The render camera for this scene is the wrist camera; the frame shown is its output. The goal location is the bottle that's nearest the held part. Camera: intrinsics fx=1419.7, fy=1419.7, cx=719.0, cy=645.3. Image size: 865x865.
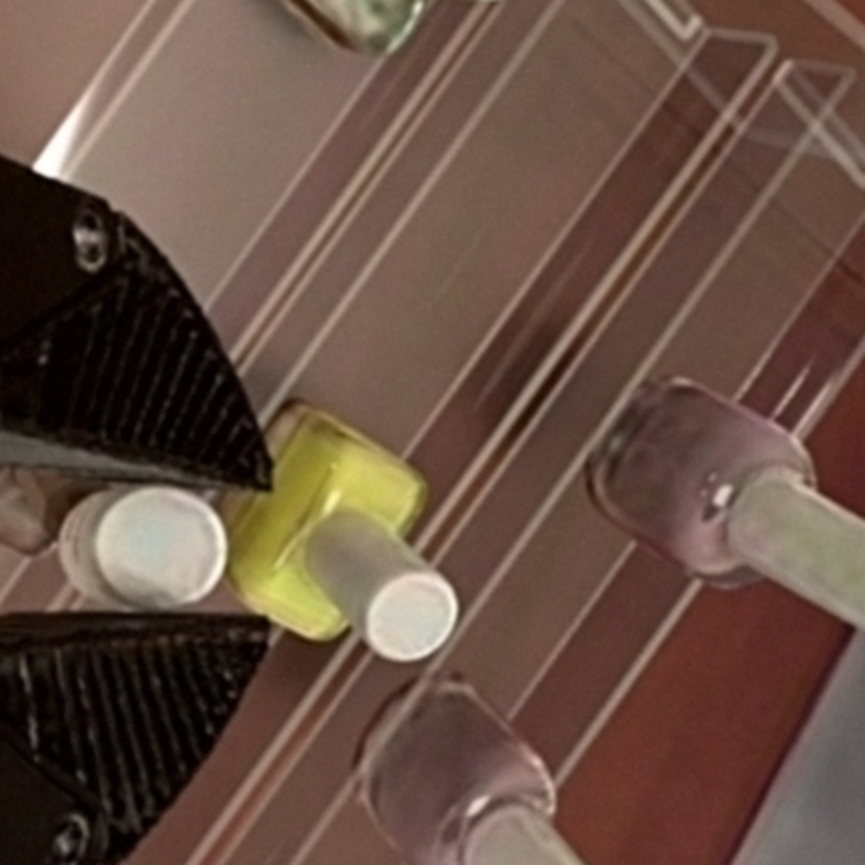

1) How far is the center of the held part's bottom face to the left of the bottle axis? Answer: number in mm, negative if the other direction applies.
-1.1
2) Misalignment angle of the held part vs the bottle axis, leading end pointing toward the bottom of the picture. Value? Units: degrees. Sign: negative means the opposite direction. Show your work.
Leading end at [122, 548]
30 mm back along its center line: [161, 547]
If it were straight, that would be at [175, 629]
The difference has a component of 77.4 px toward the top of the picture
At about 7.51 px/mm, that's 77.4 / 7.51 = 10.3 mm
Its back end leans asin(10.3 / 30) = 20° that way, so its leading end points toward the bottom of the picture
Final answer: +20
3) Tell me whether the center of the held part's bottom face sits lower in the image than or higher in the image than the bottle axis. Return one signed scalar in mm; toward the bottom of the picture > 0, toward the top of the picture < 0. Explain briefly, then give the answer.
Leading end at [122, 548], bottle at [84, 517]
Gap along the axis ≈ 23.6 mm
Pushed straight on, it lands at [87, 495]
Its miss has a component of 20.5 px toward the top of the picture
Scale that way ≈ 6.25 px/mm
Offset = 20.5 / 6.25 = 3.3 mm
Final answer: -3.3
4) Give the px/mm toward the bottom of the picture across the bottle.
6.2
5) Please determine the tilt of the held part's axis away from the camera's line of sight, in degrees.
8
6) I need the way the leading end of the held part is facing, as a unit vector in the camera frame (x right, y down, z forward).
[-0.52, -0.06, 0.85]
